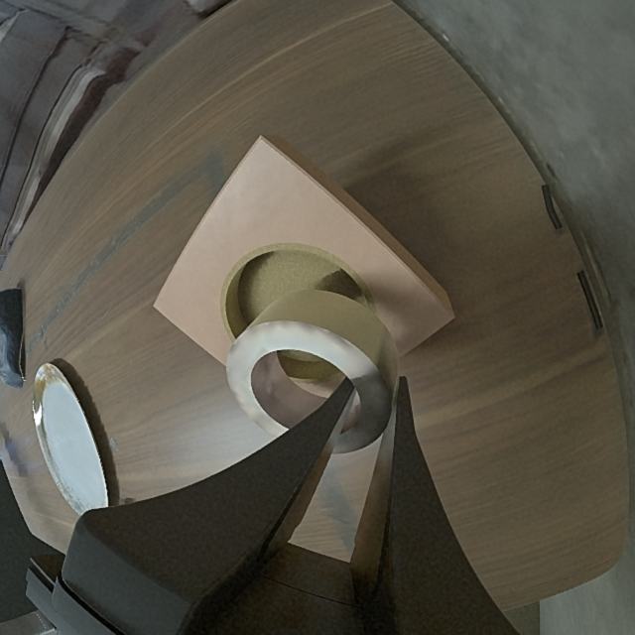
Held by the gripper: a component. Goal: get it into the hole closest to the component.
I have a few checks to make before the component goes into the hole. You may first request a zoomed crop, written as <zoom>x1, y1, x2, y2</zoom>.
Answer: <zoom>140, 190, 510, 560</zoom>
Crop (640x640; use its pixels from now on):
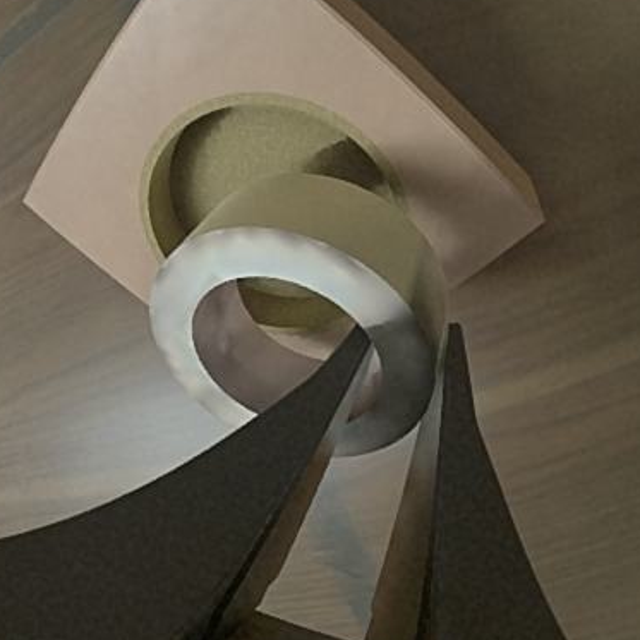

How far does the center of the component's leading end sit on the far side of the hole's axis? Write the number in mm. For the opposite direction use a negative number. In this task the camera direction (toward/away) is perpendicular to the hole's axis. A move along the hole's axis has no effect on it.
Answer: 4.5

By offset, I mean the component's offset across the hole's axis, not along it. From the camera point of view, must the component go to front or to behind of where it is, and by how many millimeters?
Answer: To front, 4.5 mm

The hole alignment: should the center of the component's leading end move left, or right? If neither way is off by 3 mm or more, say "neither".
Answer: left

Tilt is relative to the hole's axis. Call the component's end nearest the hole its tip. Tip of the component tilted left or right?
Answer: Right

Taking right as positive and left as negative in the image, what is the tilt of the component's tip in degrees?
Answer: 8°

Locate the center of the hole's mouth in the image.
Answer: (268, 228)

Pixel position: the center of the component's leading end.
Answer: (316, 295)

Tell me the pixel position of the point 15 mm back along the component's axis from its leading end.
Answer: (298, 330)

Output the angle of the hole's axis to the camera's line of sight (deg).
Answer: 35

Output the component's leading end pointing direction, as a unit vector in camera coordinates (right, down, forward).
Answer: [0.31, -0.47, 0.83]

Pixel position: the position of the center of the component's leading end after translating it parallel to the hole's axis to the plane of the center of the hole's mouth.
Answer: (325, 263)
